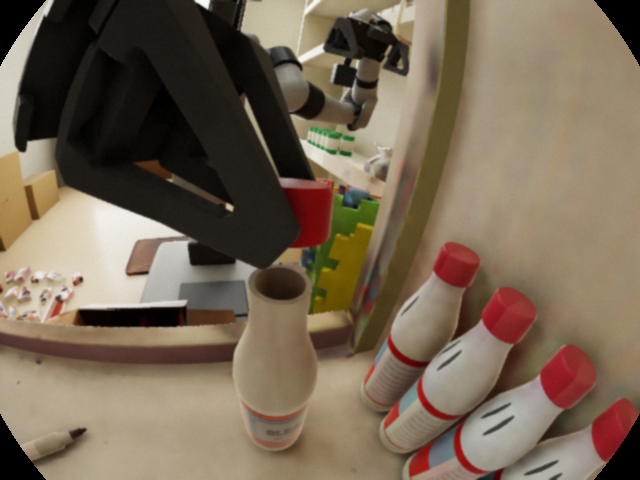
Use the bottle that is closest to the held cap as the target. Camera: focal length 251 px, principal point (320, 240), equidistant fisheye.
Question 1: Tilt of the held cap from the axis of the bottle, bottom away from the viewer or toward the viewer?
toward
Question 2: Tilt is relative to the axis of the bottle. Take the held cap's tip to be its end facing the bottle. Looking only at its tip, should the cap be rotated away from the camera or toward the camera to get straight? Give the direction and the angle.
Away from the camera, 9°
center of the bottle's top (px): (280, 282)
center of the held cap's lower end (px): (286, 231)
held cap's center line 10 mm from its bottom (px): (288, 197)
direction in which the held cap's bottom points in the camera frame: [-0.10, 0.94, 0.33]
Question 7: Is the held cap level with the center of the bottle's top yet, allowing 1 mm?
no
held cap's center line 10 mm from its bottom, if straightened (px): (289, 199)
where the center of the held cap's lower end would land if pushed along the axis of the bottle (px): (281, 282)
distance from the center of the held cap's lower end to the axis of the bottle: 0.5 mm
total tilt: 9°
